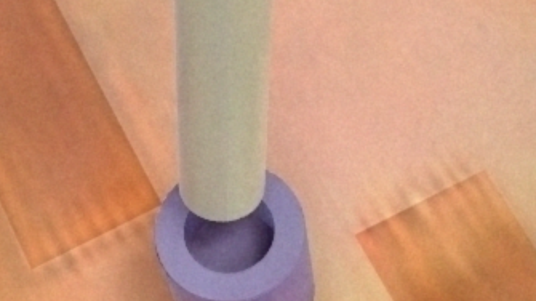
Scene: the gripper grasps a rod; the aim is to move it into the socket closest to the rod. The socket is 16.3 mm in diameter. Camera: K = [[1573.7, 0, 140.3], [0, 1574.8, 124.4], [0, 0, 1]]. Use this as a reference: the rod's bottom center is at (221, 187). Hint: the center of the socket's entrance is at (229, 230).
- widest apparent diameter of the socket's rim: 92 px
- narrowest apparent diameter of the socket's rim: 84 px
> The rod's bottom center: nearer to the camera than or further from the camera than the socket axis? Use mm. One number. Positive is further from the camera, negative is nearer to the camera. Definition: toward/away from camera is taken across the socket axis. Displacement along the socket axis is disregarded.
6.4
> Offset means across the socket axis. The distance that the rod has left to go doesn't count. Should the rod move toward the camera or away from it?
toward
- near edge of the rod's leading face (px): (232, 221)
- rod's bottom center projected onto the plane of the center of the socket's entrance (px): (224, 197)
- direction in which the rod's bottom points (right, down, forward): [0.04, 0.63, 0.78]
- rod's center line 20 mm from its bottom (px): (222, 116)
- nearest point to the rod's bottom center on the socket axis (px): (226, 221)
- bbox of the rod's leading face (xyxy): [179, 154, 264, 222]
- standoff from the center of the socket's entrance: 4.3 mm
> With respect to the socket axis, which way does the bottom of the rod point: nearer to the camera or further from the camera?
nearer
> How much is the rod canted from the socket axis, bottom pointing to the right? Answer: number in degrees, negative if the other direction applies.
-8.9
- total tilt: 14.3 degrees
